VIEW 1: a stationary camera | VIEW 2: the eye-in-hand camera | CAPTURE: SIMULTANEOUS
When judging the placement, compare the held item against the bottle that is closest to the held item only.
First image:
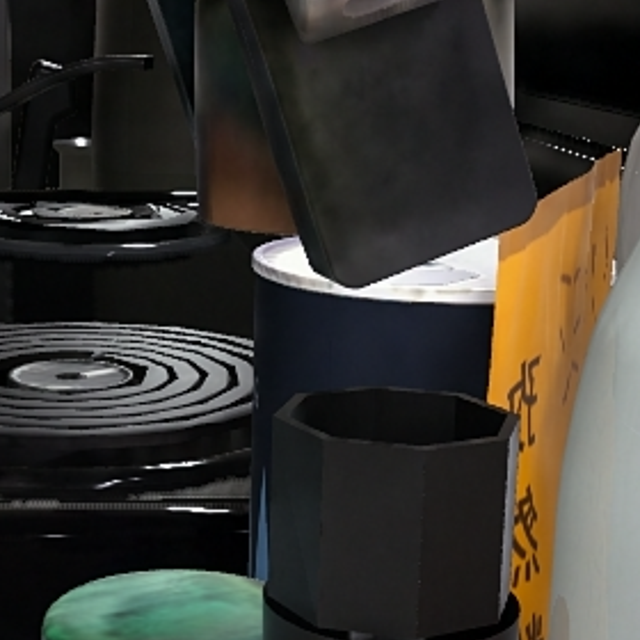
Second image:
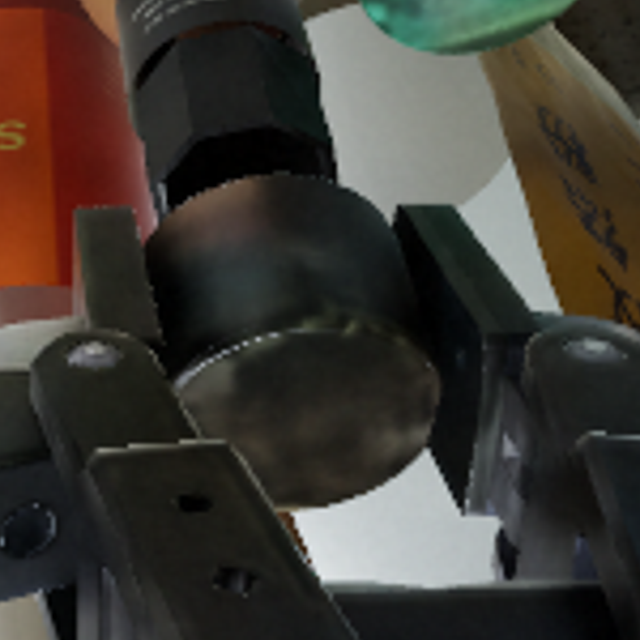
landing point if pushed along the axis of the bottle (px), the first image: (343, 421)
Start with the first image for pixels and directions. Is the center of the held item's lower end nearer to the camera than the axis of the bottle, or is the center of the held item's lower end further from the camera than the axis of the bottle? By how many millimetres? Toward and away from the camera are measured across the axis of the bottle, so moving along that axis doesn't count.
nearer, 4 mm
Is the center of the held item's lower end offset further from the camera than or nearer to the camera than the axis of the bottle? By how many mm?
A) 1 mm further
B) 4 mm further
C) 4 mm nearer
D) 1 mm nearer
C
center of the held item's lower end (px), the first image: (351, 214)
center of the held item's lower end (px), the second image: (264, 275)
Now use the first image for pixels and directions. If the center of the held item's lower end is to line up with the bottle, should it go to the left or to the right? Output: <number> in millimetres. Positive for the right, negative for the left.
6
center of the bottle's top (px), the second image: (245, 193)
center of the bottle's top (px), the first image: (395, 415)
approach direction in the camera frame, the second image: [-0.03, -0.67, 0.74]
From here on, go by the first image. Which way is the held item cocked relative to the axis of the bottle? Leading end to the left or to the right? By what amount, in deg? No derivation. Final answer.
right, 1.3 degrees
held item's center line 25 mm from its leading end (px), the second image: (297, 428)
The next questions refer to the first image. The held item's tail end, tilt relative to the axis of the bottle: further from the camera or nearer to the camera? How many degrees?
nearer, 1.0 degrees
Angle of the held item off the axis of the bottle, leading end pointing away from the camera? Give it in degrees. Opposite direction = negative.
1.0
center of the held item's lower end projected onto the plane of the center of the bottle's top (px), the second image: (239, 157)
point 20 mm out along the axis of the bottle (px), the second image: (267, 293)
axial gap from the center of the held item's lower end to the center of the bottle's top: 23 mm
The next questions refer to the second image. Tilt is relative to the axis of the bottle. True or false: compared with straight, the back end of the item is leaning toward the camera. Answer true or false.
true
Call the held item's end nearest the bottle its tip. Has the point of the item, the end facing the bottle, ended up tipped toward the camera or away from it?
Away from it
